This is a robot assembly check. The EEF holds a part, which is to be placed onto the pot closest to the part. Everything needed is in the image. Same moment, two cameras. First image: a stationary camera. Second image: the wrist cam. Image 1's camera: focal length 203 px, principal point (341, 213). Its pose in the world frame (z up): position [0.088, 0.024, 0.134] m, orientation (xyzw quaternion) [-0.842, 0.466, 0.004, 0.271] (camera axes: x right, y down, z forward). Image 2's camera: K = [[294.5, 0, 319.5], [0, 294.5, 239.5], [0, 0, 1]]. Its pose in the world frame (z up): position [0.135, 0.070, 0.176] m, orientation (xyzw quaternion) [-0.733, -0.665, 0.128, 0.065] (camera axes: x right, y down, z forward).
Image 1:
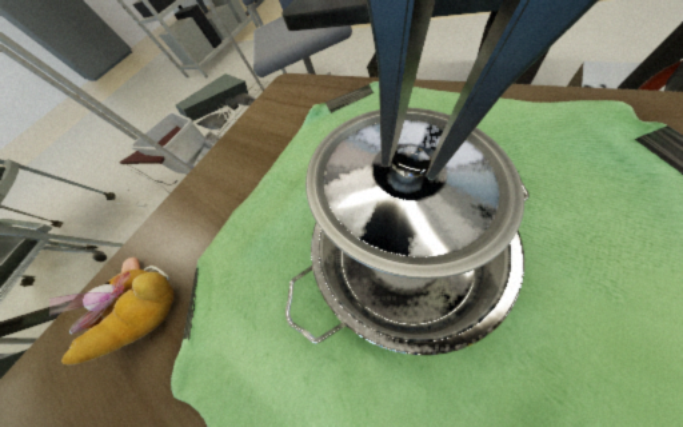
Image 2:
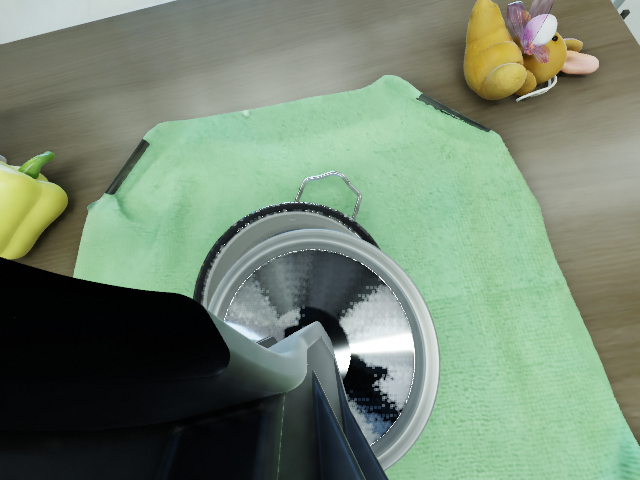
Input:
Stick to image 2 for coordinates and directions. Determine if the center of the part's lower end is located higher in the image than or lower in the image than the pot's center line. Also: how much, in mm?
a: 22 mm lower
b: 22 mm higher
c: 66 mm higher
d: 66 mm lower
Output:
a
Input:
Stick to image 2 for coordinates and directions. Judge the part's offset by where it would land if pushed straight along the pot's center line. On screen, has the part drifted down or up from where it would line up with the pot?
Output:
Down
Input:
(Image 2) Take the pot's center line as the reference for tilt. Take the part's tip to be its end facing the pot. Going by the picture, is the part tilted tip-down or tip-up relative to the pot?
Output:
tip-up
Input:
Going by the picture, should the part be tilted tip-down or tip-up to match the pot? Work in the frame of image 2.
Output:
tip-down
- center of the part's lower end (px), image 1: (406, 175)
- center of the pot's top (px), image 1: (402, 235)
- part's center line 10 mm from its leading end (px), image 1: (411, 161)
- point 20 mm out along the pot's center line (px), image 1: (402, 219)
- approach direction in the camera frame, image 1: [0.26, 0.45, 0.85]
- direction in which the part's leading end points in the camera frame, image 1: [0.07, 0.48, 0.88]
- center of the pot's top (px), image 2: (290, 297)
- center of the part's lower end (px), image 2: (310, 348)
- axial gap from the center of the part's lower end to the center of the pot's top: 16 mm
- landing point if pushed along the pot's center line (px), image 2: (315, 345)
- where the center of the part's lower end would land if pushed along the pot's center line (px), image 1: (405, 193)
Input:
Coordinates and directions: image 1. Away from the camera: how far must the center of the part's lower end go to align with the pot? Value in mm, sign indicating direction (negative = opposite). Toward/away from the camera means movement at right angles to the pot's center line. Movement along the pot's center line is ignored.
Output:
-25
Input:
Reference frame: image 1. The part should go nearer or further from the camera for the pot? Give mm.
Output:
Nearer, 25 mm.
